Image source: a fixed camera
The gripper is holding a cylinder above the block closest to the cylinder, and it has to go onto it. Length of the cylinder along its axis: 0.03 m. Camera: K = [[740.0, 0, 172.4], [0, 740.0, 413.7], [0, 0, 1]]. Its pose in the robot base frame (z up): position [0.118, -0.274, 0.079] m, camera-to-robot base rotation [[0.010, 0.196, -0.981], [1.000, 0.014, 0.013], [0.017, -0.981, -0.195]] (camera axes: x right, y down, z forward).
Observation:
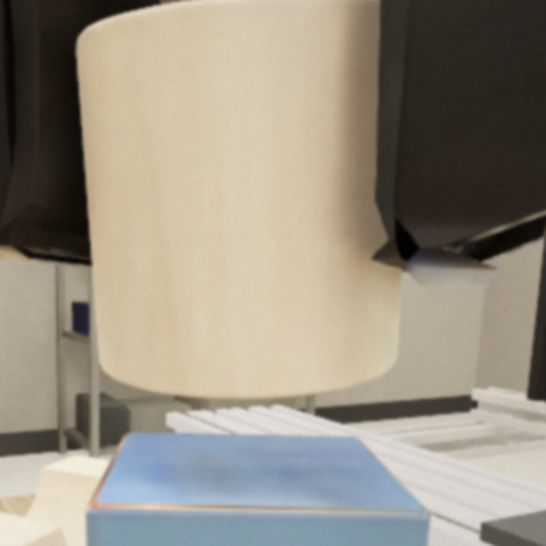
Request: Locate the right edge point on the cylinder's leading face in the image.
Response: (394,354)
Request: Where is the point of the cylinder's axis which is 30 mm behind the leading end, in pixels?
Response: (241,25)
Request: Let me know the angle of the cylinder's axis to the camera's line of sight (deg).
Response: 76 deg
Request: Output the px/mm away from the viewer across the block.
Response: 2.5
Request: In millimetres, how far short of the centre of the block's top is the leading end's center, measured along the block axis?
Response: 11 mm
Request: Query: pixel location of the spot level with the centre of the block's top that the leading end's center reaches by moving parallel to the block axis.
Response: (241,463)
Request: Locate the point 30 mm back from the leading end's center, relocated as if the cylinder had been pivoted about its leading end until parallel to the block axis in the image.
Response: (257,35)
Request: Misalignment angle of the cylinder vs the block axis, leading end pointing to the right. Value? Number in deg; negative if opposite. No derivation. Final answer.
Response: 3
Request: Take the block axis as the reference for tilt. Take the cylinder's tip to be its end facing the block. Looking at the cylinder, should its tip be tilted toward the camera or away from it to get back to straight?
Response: toward
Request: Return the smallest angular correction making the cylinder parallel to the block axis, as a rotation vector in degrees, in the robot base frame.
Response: [-3, -7, 0]
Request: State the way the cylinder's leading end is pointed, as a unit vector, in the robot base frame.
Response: [-0.13, 0.06, -0.99]
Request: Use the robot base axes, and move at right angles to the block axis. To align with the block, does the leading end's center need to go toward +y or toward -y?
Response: +y
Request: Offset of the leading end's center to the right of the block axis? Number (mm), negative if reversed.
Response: -1
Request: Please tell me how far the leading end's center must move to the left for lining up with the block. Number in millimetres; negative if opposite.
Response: -1
